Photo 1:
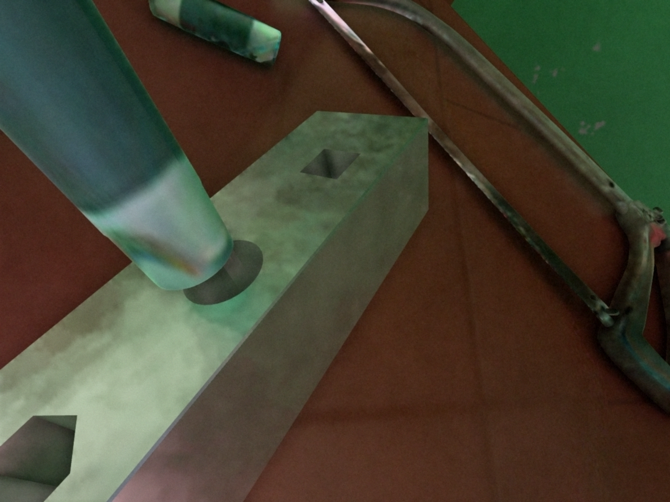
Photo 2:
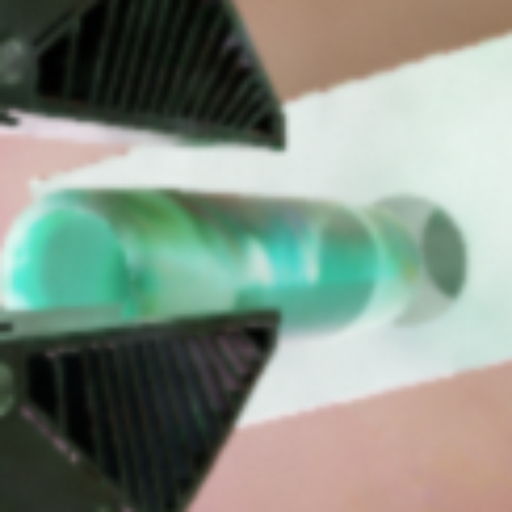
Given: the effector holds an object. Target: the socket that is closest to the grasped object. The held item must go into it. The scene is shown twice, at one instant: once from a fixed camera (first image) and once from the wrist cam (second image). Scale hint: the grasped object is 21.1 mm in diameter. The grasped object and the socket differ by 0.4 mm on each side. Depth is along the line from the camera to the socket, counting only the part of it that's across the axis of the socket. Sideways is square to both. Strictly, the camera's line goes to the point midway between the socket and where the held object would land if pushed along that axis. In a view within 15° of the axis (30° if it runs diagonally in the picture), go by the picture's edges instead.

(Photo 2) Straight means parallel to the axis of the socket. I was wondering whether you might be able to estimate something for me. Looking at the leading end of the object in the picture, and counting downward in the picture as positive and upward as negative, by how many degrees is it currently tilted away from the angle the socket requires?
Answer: +3°
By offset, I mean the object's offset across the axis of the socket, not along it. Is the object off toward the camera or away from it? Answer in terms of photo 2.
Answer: away
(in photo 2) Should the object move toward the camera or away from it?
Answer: toward
